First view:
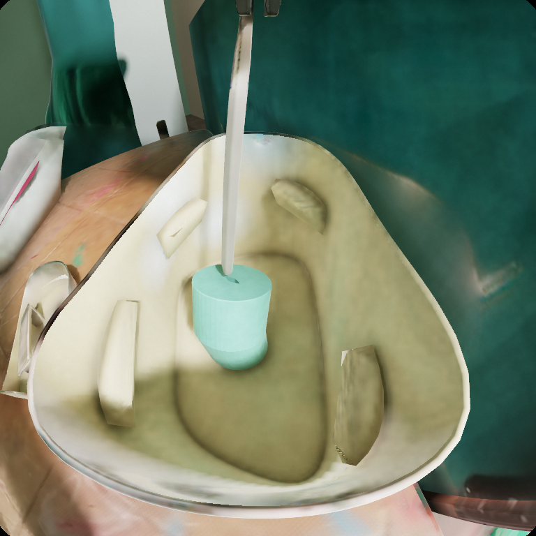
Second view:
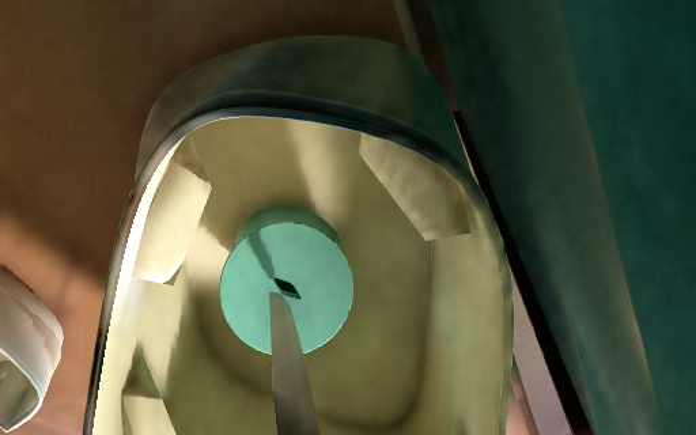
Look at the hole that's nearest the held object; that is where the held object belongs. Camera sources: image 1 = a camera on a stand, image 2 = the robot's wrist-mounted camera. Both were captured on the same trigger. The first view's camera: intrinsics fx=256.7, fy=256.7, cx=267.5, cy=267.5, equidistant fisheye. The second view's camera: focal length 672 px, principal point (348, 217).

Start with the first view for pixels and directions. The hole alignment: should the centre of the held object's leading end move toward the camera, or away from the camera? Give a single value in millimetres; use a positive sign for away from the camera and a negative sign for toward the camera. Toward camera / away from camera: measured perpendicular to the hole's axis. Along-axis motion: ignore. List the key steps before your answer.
Leading end at (226, 274), hole at (232, 279)
Gap along the axis ≈ 4.2 mm
Pushed straight in, it lands at (226, 280)
Its miss has a component of 1.4 px toward the camera
Scale that way ≈ 0.81 px/mm
Offset = 1.4 / 0.81 = 1.7 mm
=> +1.7

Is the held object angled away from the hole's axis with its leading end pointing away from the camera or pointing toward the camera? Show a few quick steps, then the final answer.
If it were straight, the held object would be seen about 64° from end-on
It's seen about 56° from end-on
Its tail end leans 64 - 56 = 8° toward the camera, so its leading end points away from the camera
=> away
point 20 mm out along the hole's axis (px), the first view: (234, 246)
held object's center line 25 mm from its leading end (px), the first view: (227, 233)
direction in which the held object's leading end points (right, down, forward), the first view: [-0.10, 0.84, 0.53]
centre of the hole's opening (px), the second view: (287, 289)
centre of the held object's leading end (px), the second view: (279, 296)
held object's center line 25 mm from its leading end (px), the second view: (281, 316)
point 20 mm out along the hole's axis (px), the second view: (290, 294)
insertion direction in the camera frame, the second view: [-0.14, 0.02, 0.99]
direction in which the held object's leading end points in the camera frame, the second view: [-0.13, -0.13, 0.98]
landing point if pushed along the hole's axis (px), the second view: (278, 295)

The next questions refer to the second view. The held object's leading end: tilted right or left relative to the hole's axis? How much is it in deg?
right, 1°
